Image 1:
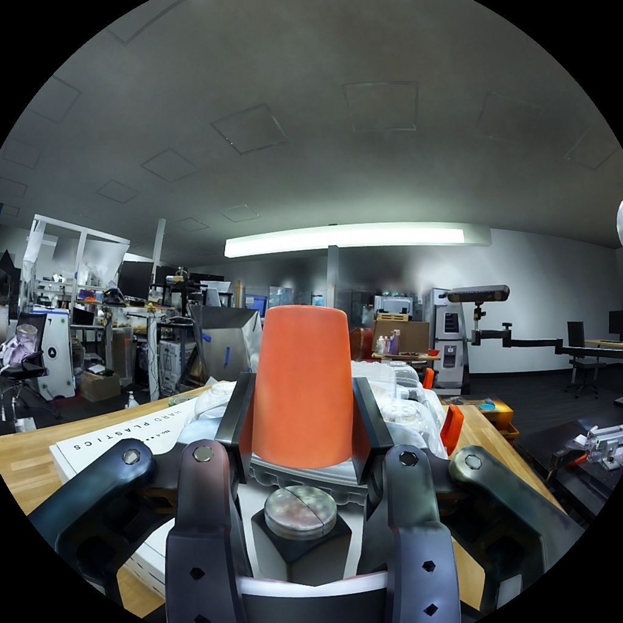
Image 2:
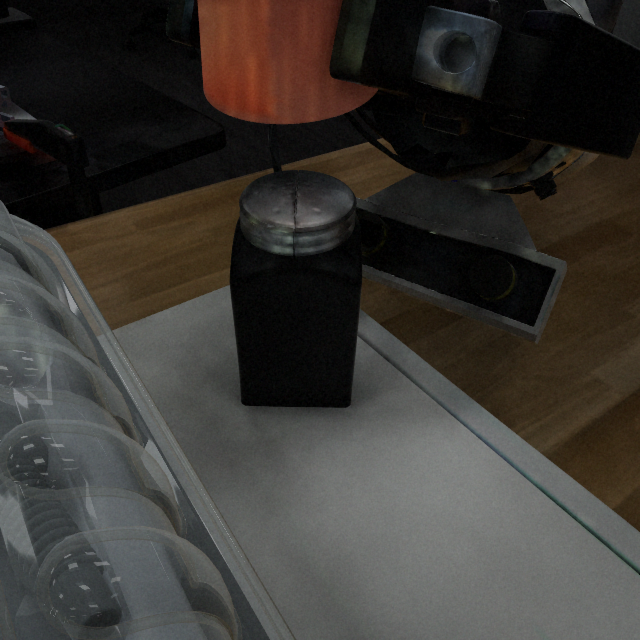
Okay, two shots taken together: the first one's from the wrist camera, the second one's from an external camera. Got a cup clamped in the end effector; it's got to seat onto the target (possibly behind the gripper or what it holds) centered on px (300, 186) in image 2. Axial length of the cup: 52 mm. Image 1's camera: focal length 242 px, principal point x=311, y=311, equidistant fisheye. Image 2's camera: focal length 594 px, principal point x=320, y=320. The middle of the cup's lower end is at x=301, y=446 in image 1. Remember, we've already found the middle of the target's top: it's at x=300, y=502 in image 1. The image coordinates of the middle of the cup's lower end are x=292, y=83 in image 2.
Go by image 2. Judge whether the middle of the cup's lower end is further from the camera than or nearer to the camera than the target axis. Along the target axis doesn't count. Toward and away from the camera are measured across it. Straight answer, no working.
nearer

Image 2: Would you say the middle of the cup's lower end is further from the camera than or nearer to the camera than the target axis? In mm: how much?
nearer, 3.1 mm

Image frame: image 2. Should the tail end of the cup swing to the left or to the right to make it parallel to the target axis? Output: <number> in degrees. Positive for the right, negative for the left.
4

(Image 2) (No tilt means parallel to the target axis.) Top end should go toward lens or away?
away

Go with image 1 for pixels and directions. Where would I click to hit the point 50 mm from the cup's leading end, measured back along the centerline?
x=305, y=317

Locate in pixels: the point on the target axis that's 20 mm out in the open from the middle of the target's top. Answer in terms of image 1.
x=301, y=466

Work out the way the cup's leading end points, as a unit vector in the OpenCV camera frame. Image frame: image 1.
[-0.03, 0.99, -0.14]

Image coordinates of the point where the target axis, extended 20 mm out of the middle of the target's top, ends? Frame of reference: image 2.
x=302, y=110

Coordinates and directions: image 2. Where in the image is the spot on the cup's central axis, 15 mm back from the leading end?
x=288, y=12

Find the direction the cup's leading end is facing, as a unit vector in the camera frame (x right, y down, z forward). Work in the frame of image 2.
[0.03, 0.70, 0.71]

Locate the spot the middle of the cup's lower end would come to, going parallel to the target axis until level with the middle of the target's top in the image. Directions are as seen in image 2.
x=291, y=192

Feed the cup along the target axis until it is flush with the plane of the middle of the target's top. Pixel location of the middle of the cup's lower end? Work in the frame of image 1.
x=300, y=496

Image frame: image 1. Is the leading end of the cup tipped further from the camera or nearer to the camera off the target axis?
nearer
